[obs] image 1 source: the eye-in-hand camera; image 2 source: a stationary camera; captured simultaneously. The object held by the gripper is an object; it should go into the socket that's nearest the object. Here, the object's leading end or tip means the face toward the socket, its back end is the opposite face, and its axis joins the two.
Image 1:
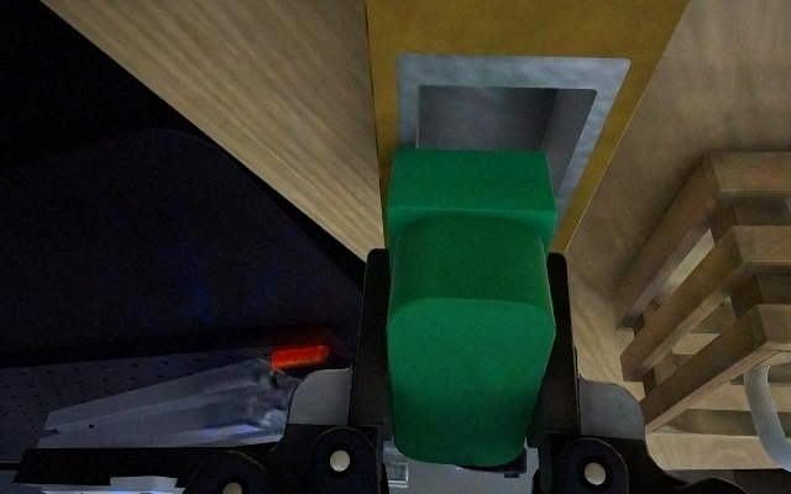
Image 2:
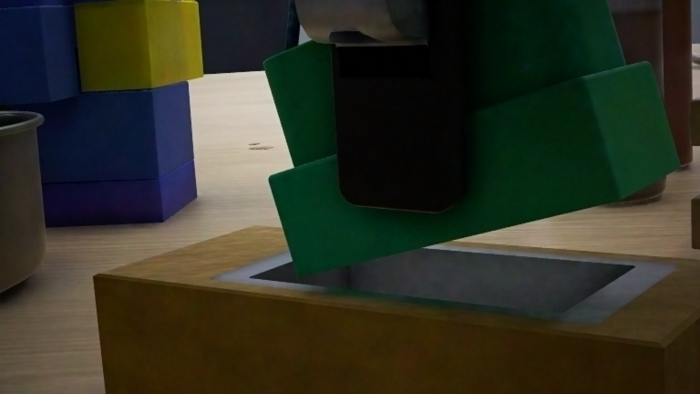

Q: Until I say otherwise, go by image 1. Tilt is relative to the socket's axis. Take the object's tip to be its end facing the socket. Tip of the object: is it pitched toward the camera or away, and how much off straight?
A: Away, 15°

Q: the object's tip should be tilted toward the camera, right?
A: yes

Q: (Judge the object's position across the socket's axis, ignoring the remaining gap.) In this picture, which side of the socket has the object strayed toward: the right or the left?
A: It has strayed toward the left.

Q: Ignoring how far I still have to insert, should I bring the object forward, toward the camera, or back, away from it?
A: I should bring it forward.
